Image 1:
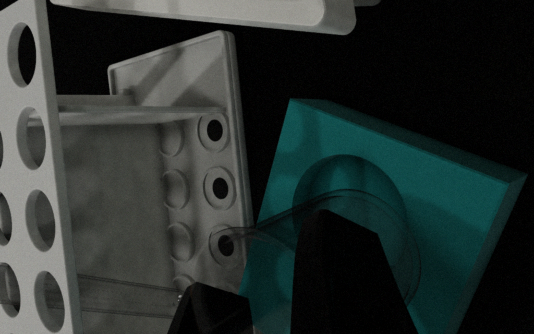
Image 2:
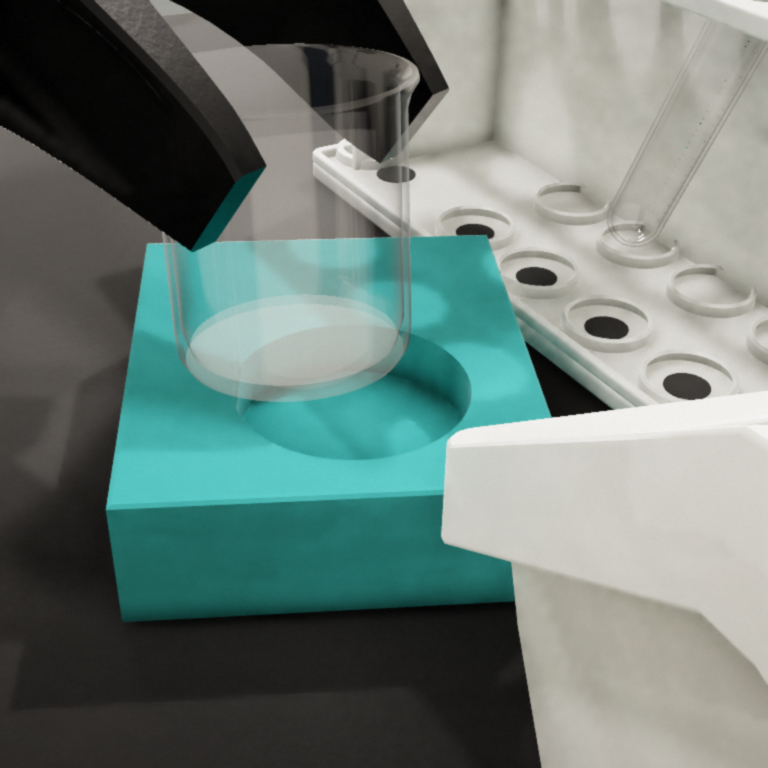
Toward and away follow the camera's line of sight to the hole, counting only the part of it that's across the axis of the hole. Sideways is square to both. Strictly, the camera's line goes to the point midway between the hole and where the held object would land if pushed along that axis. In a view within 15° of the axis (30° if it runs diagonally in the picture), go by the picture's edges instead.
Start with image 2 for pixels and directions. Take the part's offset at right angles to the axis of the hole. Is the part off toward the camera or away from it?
away
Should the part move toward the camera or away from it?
toward
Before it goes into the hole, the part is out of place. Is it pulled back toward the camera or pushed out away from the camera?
Pushed out
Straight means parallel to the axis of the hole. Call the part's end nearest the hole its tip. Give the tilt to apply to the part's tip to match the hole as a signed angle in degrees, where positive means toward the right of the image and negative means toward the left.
-2°
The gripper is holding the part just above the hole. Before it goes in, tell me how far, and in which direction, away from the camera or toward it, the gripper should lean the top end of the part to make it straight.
6 degrees, toward the camera
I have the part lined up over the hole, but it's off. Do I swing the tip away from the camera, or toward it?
Away from the camera.
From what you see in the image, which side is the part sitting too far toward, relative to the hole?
The left
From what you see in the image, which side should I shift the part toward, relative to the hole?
The right
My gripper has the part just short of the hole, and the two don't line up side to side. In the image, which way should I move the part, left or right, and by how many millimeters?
Right, 11.3 mm
